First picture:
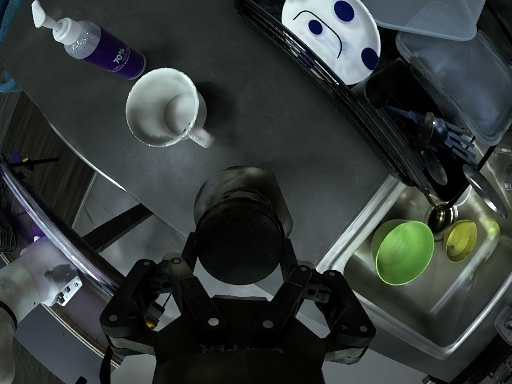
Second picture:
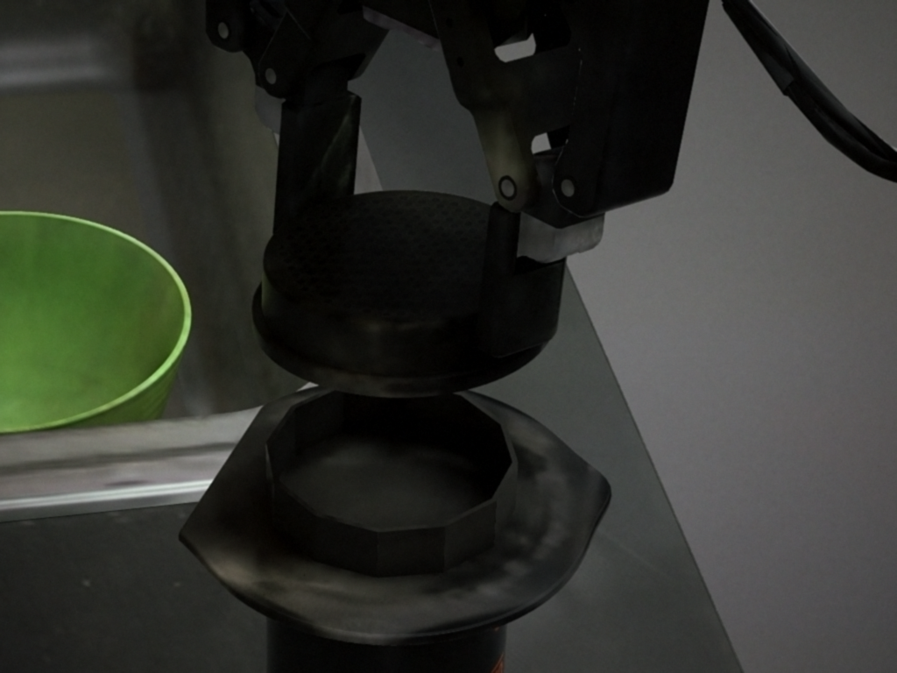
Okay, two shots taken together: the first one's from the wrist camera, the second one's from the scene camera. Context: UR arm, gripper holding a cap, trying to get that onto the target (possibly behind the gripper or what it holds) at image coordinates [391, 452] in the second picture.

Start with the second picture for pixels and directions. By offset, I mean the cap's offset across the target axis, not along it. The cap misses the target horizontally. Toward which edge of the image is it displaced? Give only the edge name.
right
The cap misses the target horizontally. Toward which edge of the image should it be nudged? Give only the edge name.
left
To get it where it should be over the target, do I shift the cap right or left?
left
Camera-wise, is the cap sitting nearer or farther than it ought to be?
farther
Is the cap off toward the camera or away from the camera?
away from the camera
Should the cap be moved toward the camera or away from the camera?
toward the camera
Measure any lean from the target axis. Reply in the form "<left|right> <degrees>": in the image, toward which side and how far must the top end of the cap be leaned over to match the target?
right 2.5
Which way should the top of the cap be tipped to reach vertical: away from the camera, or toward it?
toward
